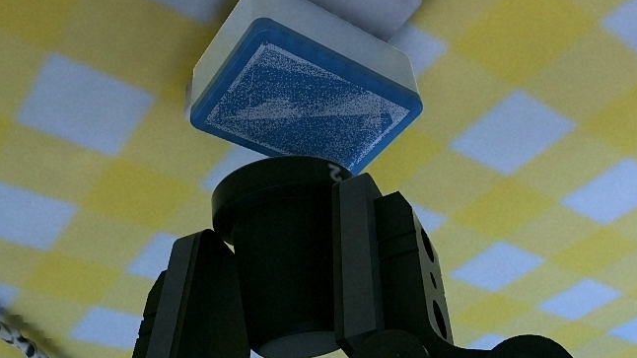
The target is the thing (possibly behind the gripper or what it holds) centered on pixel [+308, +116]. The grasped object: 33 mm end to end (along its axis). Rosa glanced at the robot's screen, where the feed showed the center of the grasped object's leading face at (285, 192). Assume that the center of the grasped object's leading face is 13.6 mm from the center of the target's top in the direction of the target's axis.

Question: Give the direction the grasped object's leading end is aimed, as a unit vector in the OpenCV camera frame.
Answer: [-0.15, -0.85, 0.50]
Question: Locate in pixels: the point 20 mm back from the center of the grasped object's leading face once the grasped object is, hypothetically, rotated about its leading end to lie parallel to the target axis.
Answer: (290, 273)
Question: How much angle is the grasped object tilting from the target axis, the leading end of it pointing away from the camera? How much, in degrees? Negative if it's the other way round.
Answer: -10
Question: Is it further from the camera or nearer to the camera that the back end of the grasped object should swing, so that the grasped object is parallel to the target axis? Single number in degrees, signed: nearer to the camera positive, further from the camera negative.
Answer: 10
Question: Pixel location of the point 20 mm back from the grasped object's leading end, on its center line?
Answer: (296, 280)
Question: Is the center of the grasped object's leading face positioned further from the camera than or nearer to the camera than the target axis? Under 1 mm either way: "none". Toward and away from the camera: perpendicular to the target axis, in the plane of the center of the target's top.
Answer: Further
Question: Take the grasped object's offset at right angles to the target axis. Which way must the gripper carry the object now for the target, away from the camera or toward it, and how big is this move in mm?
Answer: Toward the camera, 8.7 mm.
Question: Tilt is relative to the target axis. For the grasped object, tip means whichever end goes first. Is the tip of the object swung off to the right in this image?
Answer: No.
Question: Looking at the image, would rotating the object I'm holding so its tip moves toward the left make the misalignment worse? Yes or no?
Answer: Yes
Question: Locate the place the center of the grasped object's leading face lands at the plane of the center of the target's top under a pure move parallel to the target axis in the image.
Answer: (282, 146)
